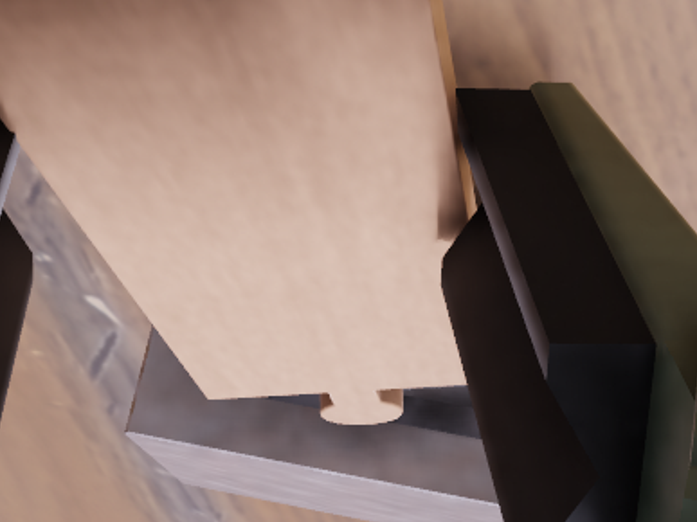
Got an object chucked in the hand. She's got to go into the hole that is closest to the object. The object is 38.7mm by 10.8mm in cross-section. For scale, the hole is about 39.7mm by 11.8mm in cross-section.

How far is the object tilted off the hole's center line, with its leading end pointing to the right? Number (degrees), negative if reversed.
1
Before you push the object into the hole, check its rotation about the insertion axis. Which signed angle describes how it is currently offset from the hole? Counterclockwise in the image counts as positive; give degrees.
+13°
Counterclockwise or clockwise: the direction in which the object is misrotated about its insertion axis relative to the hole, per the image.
counterclockwise
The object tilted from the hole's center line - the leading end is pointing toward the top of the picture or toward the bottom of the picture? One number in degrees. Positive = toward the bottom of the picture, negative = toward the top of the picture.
3
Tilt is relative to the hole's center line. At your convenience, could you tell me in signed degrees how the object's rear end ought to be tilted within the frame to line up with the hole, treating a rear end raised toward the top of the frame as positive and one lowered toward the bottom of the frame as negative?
-3°
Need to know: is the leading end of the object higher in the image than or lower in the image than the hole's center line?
lower
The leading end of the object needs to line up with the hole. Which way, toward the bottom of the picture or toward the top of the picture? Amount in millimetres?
3 mm up
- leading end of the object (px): [365, 387]
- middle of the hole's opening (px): [360, 375]
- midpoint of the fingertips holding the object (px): [241, 181]
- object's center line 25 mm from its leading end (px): [342, 333]
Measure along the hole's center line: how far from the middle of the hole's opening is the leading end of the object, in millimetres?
Unclear when looking along the axis: about 0 to 16 mm. A side view would help.
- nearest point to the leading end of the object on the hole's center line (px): [355, 364]
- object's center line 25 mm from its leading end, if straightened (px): [345, 344]
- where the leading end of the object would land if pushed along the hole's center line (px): [370, 398]
